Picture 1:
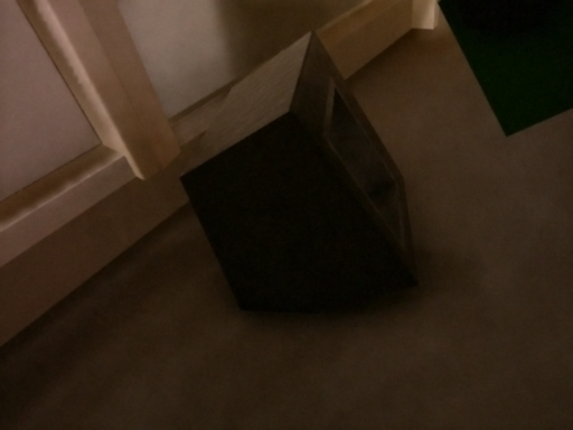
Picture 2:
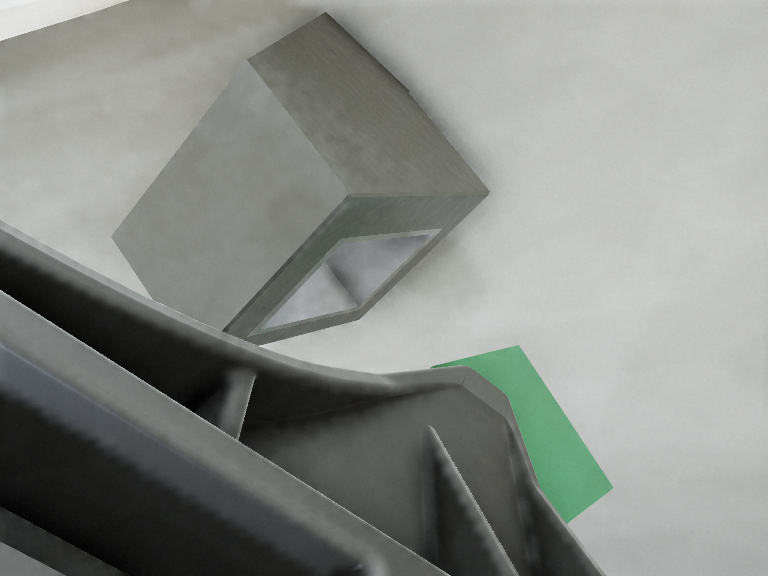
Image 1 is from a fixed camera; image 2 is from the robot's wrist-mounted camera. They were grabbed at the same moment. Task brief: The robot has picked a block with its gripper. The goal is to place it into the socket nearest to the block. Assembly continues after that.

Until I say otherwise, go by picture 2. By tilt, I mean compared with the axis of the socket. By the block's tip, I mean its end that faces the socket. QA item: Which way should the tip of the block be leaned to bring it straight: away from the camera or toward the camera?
The tip should be leaned 2° toward the camera.
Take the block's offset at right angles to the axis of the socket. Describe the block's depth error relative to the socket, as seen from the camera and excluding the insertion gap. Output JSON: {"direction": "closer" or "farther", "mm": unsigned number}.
{"direction": "closer", "mm": 15.4}
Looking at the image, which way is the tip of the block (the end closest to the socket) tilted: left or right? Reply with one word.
right
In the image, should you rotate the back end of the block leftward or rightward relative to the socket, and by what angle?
Rightward, 5°
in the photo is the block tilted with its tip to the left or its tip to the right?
right
